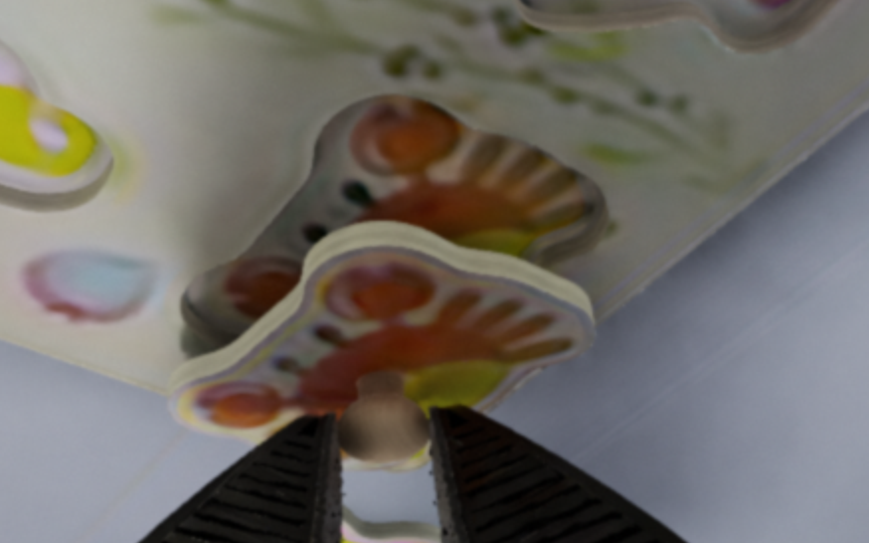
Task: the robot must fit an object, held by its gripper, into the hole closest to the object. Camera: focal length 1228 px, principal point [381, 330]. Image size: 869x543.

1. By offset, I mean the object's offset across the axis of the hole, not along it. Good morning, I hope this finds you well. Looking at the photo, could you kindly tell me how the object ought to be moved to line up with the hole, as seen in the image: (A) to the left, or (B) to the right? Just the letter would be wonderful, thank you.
B
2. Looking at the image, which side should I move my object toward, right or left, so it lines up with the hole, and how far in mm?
Right, 2.8 mm
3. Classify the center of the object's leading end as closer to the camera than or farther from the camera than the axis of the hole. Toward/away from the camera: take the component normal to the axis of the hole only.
Farther
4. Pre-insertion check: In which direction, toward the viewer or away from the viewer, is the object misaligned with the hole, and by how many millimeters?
Away from the viewer, 7.3 mm
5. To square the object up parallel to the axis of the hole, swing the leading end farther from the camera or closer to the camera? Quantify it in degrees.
8 deg farther
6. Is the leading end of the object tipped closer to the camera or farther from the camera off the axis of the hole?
Closer
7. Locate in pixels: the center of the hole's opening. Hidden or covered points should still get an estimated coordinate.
[385, 268]
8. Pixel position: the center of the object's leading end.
[370, 353]
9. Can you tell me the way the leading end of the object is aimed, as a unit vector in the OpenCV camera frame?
[-0.05, -0.85, 0.52]
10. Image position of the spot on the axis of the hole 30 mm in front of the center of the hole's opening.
[395, 439]
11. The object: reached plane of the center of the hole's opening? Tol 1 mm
No
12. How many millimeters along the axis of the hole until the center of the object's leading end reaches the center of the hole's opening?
9.7 mm
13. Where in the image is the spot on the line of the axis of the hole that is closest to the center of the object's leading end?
[388, 319]
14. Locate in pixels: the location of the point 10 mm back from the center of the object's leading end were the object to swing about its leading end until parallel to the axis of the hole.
[373, 409]
